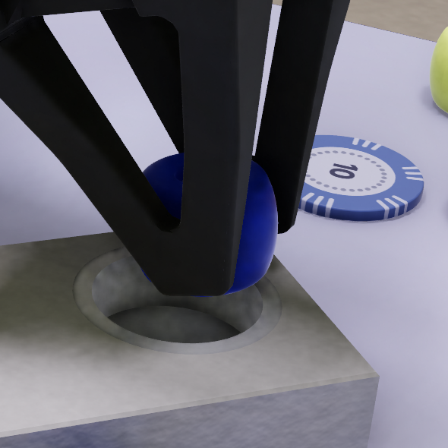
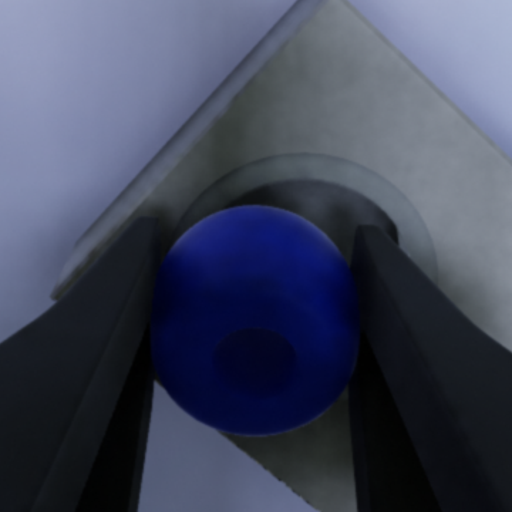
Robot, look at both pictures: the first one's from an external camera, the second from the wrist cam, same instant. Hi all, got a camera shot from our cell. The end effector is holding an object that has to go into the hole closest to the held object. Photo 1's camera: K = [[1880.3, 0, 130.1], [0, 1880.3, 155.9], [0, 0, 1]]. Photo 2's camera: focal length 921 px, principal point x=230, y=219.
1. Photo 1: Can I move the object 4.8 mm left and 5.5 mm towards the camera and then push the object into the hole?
Not yet. Tilt the object's back end 8 deg right and 3 deg towards the camera, pivoting on its leading end. Then make that move, and slide it straight in.
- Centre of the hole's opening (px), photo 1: x=177, y=295
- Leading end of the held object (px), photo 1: x=205, y=271
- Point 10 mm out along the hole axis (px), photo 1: x=182, y=251
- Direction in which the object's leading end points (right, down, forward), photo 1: [0.04, 0.92, 0.39]
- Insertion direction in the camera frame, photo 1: [-0.09, 0.89, 0.46]
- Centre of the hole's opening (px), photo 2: x=299, y=286
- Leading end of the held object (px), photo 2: x=254, y=277
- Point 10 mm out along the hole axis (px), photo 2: x=304, y=314
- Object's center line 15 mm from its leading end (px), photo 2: x=254, y=336
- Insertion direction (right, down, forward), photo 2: [0.01, -0.32, 0.95]
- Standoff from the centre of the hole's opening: 3.0 mm
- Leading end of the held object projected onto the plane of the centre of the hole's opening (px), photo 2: x=253, y=269
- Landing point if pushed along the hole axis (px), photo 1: x=203, y=284

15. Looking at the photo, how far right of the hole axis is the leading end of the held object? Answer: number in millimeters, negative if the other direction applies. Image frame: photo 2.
-6.5

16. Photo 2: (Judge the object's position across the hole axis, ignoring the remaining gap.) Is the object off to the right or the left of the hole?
It's off to the left.
